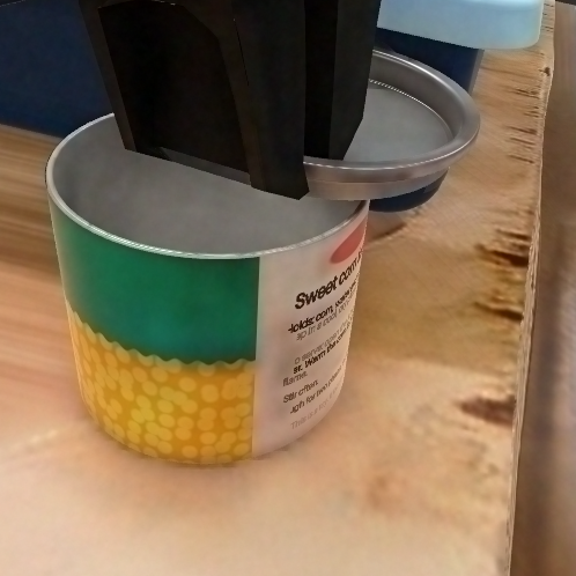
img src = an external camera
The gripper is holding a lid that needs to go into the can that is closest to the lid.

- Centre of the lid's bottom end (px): [326, 130]
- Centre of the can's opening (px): [218, 165]
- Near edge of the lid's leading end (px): [331, 201]
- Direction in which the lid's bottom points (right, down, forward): [-0.17, 0.79, 0.59]
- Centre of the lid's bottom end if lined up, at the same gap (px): [218, 144]
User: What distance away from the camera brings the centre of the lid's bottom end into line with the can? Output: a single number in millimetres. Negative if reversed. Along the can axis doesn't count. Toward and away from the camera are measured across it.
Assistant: -10.2
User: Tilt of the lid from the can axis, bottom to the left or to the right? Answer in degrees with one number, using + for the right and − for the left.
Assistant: 0
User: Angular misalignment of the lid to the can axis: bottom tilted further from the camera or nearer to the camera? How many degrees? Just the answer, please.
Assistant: Further, 1 degree
